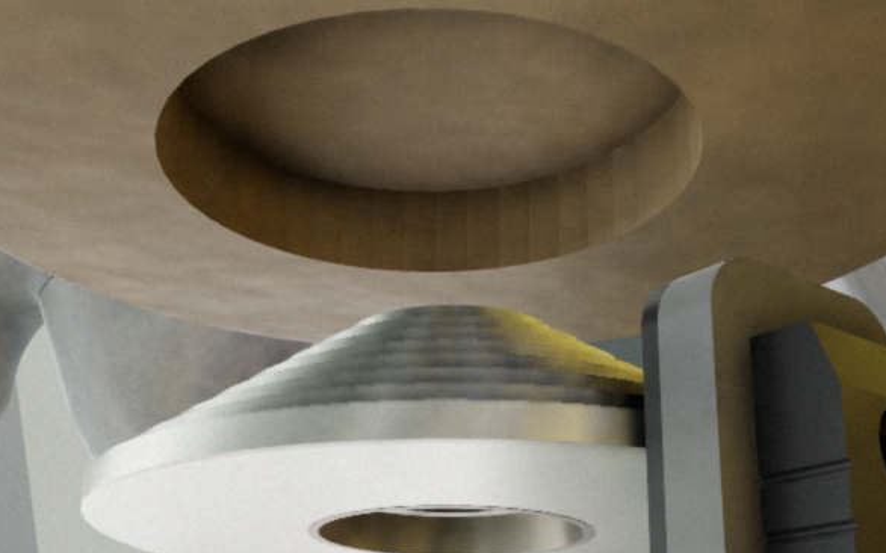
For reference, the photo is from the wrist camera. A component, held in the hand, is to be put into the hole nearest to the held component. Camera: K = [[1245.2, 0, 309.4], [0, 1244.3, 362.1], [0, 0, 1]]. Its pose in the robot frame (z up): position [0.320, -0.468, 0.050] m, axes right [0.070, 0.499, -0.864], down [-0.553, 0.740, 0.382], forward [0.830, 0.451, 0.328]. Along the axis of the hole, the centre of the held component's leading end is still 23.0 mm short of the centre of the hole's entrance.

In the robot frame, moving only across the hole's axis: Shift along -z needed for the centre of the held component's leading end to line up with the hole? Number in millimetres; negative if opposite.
-4.1
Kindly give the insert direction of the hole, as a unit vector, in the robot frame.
[0.79, -0.53, -0.30]
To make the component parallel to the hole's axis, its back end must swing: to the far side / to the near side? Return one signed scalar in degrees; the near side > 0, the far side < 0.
1
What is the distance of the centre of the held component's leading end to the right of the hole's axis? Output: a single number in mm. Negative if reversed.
3.3
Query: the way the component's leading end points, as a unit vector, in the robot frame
[0.79, -0.55, -0.29]
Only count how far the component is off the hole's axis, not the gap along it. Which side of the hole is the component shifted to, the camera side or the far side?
The camera side, 3.3 mm.
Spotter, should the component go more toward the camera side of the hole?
No
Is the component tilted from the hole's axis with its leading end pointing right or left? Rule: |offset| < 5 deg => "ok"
ok
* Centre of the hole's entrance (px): (422, 166)
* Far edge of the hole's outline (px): (423, 272)
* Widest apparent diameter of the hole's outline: 546 px
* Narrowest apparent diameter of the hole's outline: 262 px
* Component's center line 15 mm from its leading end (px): (449, 477)
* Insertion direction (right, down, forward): [0.05, -0.95, 0.32]
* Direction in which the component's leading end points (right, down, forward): [0.03, -0.95, 0.31]
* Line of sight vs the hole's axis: 62 deg
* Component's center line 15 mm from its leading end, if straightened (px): (446, 477)
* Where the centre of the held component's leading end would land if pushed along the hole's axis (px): (451, 153)
